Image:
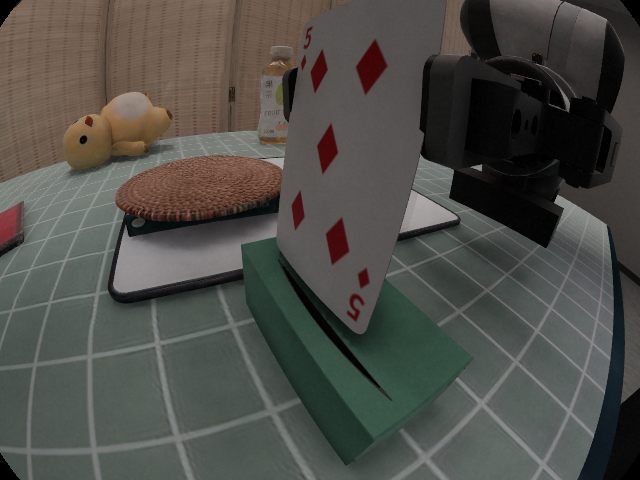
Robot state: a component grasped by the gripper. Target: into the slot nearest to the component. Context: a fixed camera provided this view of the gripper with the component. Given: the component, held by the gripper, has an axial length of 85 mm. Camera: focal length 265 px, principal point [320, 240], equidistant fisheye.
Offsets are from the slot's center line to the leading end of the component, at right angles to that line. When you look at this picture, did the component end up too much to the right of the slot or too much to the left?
left
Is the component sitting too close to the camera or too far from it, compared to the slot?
Too far
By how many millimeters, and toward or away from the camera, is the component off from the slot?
11 mm away from the camera.
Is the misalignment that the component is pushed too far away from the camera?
Yes
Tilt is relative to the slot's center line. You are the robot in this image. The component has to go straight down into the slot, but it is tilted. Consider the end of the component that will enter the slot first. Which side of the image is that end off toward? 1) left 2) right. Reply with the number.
1
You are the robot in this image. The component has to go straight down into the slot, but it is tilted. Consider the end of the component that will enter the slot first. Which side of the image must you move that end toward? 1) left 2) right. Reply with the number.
2
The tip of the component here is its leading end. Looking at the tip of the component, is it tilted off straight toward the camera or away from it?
Toward
